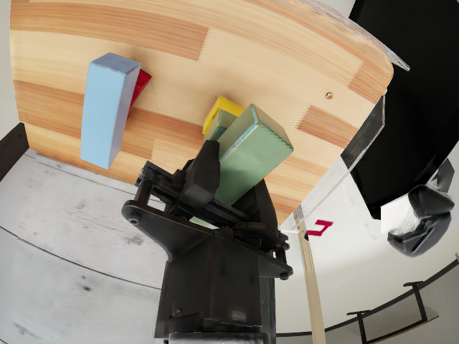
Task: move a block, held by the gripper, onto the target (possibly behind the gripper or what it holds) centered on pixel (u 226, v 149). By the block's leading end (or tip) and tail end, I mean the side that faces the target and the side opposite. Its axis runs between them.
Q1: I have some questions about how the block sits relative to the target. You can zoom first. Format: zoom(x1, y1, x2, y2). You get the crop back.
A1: zoom(140, 60, 310, 230)
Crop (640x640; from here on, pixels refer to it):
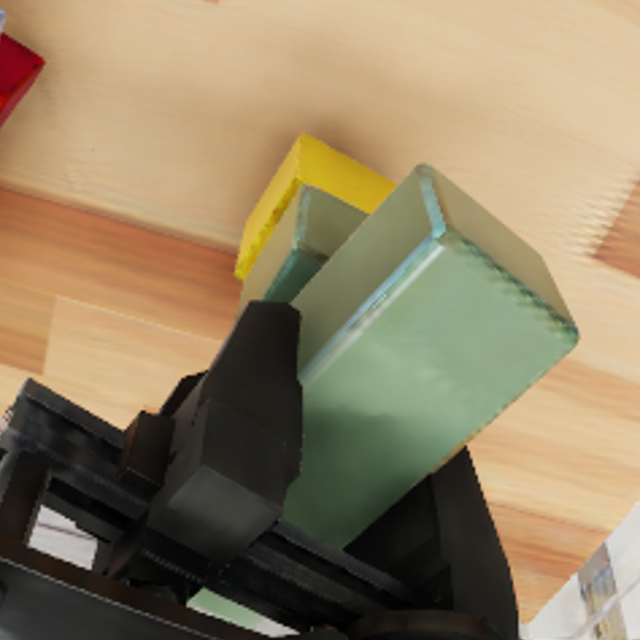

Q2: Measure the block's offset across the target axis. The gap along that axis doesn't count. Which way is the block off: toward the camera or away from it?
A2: Away from the camera, 4.3 mm.

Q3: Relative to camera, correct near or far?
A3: Near

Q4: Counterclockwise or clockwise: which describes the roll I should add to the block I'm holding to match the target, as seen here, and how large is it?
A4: Counterclockwise, 14°.

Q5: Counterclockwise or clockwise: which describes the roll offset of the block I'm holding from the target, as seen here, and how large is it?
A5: Clockwise, 14°.

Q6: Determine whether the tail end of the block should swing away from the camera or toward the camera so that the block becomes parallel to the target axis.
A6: Away

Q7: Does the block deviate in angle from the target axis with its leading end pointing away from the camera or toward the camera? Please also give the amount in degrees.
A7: Away, 4°
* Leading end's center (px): (325,372)
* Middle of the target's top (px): (325,335)
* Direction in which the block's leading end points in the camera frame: [-0.04, -0.61, 0.79]
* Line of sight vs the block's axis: 35°
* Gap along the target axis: 5.8 mm
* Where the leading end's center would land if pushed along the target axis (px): (326,353)
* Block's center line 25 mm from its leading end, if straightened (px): (321,464)
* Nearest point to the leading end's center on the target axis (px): (324,353)
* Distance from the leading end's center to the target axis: 4.4 mm
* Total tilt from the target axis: 5°
